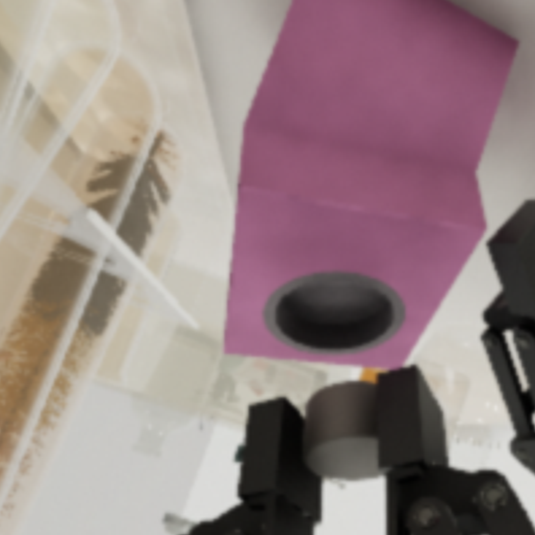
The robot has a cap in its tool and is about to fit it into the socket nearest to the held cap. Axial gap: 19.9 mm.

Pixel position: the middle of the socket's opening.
(334, 317)

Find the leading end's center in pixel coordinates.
(354, 406)

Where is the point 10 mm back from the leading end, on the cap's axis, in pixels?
(355, 450)

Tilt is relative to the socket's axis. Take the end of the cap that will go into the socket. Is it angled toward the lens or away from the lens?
Away from the lens

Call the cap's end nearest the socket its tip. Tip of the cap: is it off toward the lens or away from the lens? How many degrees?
Away from the lens, 5°

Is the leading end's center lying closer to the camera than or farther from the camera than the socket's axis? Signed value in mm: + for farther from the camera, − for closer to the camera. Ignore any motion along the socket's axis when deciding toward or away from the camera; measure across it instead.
3.4

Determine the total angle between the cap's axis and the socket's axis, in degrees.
5°
